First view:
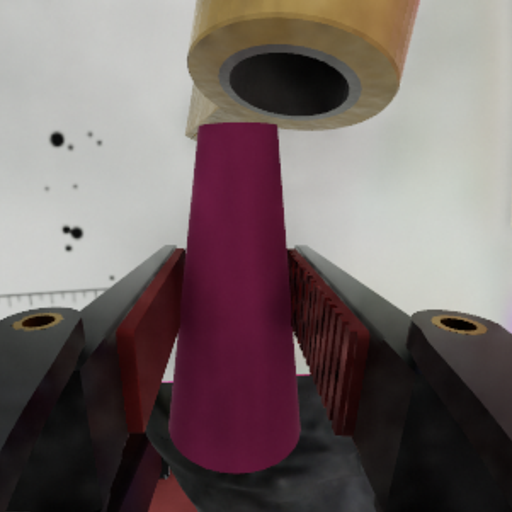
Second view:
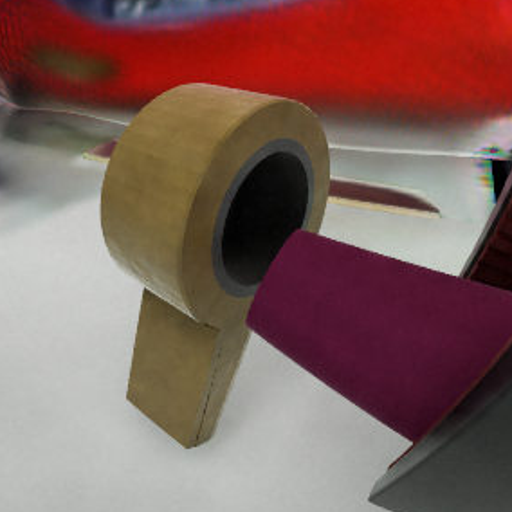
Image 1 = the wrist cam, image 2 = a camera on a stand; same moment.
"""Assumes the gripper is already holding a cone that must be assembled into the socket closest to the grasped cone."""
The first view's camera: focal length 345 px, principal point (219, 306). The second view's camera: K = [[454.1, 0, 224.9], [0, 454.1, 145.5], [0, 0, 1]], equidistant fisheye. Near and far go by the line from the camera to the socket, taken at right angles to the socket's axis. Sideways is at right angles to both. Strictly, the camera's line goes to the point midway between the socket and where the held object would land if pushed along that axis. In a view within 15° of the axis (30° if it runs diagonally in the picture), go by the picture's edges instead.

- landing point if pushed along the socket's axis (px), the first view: (244, 88)
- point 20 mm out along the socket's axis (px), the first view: (271, 169)
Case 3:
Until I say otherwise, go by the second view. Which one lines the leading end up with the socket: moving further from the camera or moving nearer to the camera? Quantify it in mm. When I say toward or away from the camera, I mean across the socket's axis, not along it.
further, 5.5 mm
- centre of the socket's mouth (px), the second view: (269, 220)
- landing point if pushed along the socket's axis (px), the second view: (237, 260)
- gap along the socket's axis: 9.5 mm
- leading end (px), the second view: (274, 278)
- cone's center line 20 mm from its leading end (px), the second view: (367, 324)
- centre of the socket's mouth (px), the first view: (287, 89)
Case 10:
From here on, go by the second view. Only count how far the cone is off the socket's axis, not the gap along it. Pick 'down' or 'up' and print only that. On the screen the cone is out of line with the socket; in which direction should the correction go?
up
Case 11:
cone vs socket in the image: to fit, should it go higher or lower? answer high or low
high
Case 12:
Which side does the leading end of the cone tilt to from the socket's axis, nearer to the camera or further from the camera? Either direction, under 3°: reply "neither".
nearer
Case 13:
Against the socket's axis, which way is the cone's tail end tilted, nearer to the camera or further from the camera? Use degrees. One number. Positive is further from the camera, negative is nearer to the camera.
18
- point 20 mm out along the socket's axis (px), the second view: (351, 251)
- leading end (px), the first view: (237, 125)
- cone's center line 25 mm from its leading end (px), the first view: (237, 219)
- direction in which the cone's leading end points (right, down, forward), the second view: [-0.84, -0.38, 0.37]
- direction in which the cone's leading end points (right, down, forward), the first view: [-0.01, -0.92, -0.39]
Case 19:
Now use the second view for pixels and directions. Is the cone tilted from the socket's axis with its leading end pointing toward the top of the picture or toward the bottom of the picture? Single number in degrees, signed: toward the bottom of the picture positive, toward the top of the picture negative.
-4
